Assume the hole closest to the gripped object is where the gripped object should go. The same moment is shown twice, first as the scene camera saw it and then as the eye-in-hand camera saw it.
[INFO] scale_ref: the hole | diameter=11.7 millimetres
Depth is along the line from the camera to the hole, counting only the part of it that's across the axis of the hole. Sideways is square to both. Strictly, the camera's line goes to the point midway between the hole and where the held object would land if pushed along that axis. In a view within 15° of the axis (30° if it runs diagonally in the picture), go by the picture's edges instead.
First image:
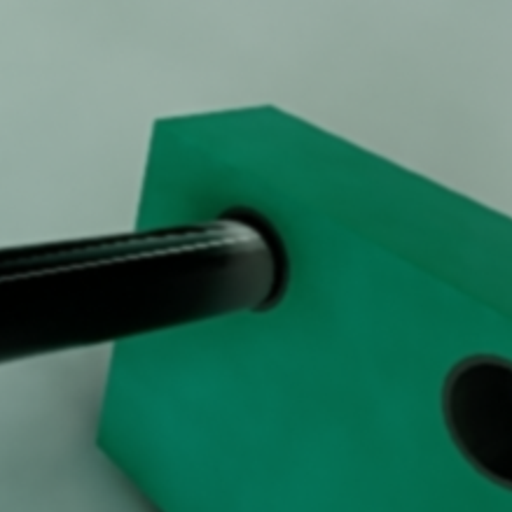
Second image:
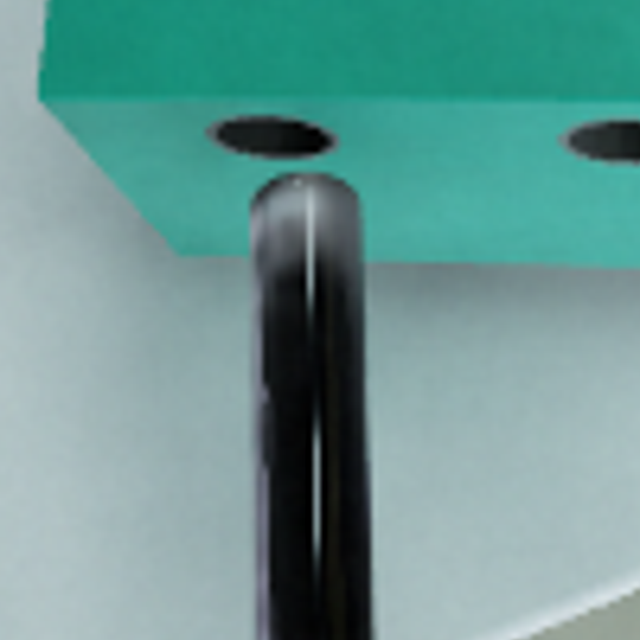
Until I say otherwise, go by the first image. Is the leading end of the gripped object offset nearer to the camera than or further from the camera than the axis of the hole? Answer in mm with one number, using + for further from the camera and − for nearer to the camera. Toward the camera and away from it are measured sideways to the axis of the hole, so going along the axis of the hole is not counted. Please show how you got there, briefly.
The first image: leading end at (241, 263), hole at (247, 258)
The second image: leading end at (305, 189), hole at (273, 138)
Let g be the gap along the axis, d the offset away from the first image's camera, and s the offset downward in the first image
s ≈ 0.5 mm
In the first image it looks 0.8 mm out along the axis: 0.7 g + 0.71 d = 0.8
In the second image it looks 4.8 mm out along the axis: 0.94 g + 0.26 d + 0.21 s = 4.8
Solving: g = 6.4 mm, d = -5.2 mm
So: -5.2

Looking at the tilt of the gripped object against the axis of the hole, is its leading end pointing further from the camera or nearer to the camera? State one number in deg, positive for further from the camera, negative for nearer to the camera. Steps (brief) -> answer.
If it were straight, the gripped object would be seen about 45° from end-on
It's seen about 35° from end-on
Its rear end leans 45 - 35 = 10° nearer to the camera, so its leading end points further from the camera
So: 10

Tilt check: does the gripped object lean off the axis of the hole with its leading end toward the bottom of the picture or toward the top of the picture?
down
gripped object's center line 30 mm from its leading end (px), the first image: (78, 292)
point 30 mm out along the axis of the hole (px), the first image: (67, 302)
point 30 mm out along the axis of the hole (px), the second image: (249, 430)
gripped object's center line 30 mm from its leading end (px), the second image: (311, 481)
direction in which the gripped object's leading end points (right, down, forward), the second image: [-0.01, -0.94, 0.35]
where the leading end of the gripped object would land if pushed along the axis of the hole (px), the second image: (309, 129)
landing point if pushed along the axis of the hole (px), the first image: (276, 255)
